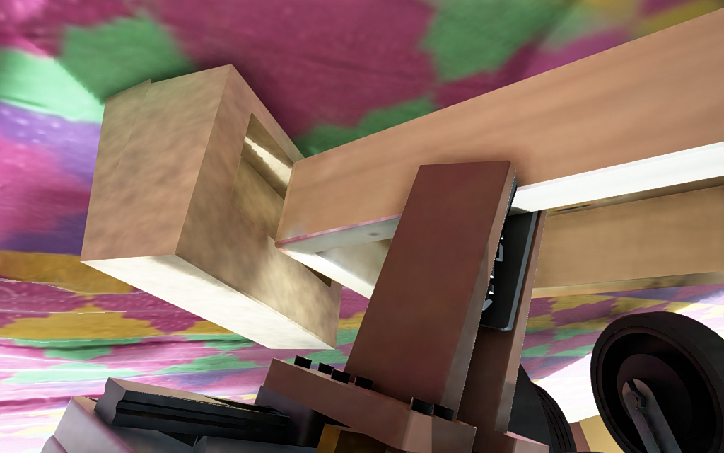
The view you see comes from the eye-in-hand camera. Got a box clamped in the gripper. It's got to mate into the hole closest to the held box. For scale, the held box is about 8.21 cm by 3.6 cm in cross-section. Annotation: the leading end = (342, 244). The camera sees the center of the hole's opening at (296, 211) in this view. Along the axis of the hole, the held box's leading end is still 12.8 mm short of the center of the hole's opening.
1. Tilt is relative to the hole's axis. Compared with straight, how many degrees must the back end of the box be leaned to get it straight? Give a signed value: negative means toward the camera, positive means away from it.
+16°
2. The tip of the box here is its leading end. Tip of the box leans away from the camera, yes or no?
Yes
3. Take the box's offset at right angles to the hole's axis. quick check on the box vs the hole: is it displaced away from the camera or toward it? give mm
away from the camera, 17.3 mm
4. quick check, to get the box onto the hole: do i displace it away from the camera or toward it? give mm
toward the camera, 17.3 mm
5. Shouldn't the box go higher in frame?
Yes
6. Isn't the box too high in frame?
No
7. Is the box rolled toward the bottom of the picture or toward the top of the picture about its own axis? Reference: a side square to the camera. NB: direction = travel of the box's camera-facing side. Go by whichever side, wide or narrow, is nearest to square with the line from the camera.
up
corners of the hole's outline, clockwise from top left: (251, 111), (339, 218), (330, 288), (228, 201)
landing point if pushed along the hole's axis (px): (317, 246)
